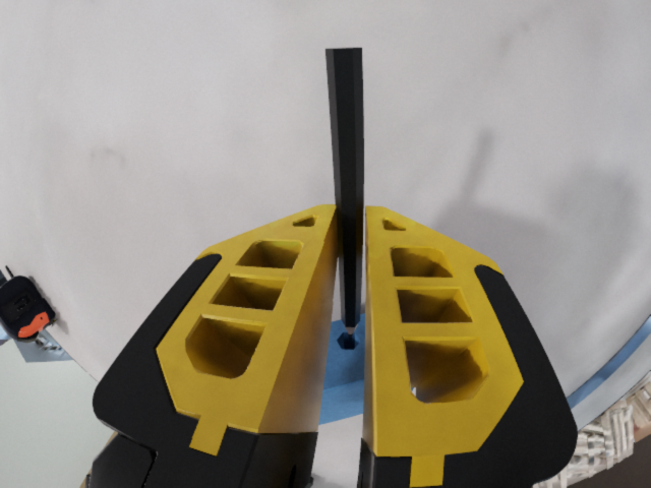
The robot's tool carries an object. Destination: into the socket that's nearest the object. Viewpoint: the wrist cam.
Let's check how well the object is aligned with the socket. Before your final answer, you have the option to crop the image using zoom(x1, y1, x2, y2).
zoom(280, 270, 390, 380)
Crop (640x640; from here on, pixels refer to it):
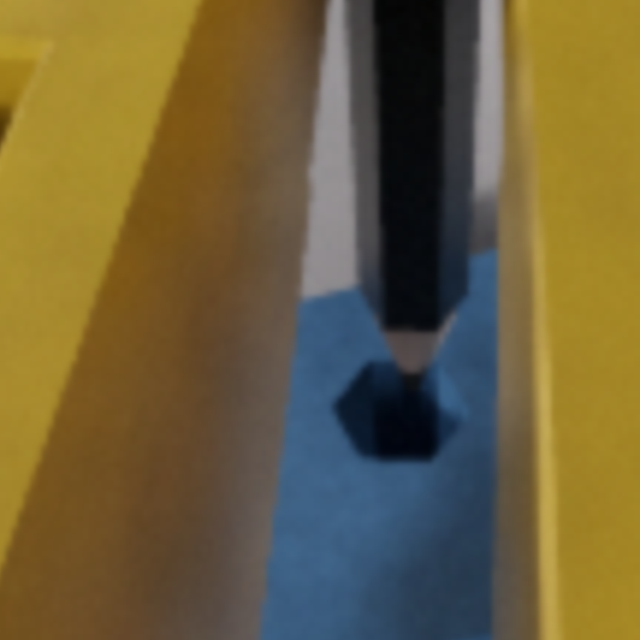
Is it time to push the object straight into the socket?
Not yet. Swing the object's tail end 2.5 deg away from the camera, pivoting on its leading end. Move the object 1 mm left. Then slide it straight in.
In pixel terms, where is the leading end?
(412,386)
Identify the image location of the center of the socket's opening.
(400,409)
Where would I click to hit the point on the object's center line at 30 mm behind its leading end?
(413,133)
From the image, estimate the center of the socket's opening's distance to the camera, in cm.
12.5 cm
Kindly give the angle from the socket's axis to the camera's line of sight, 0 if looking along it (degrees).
31.7 deg
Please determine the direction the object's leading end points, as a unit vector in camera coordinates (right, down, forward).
[0.07, 0.75, 0.66]
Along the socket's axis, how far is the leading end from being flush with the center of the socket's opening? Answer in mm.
2 mm
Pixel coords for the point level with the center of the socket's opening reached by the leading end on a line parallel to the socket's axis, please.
(413,404)
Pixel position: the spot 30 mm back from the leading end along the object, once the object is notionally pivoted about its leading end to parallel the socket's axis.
(405,117)
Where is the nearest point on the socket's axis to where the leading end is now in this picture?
(399,392)
